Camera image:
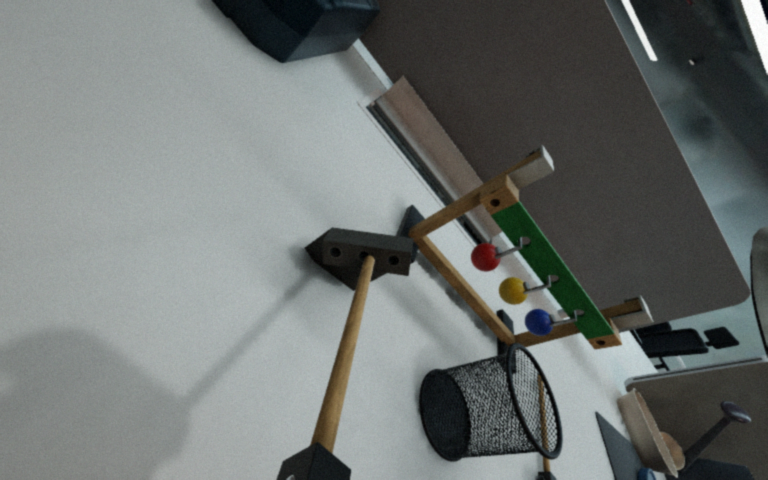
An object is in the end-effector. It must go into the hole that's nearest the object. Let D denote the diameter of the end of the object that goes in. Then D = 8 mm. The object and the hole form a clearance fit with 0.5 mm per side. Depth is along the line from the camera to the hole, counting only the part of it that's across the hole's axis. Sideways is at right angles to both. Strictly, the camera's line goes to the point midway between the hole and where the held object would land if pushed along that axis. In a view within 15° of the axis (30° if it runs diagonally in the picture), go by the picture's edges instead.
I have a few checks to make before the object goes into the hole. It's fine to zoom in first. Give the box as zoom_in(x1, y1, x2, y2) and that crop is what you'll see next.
zoom_in(310, 210, 410, 310)
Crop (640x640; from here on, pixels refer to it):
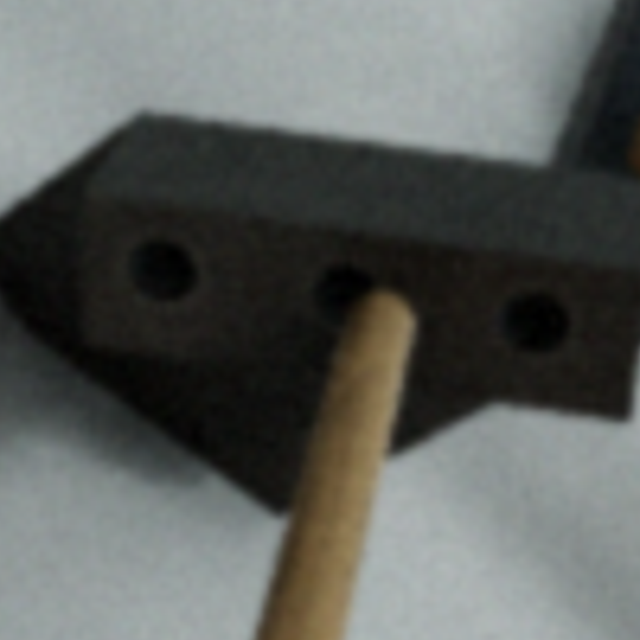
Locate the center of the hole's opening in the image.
(346, 296)
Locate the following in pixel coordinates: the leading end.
(381, 317)
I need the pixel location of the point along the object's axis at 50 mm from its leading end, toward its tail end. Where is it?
(326, 534)
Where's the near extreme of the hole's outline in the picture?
(358, 266)
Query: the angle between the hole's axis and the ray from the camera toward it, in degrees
30 degrees
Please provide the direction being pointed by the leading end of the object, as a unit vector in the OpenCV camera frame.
[0.07, -0.37, 0.93]
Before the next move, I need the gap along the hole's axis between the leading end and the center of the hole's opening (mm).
3.6 mm
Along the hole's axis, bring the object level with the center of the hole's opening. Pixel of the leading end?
(386, 303)
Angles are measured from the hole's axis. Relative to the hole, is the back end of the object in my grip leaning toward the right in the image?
Yes
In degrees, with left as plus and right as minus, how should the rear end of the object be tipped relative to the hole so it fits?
+3°
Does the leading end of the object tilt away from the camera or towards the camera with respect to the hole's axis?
Away
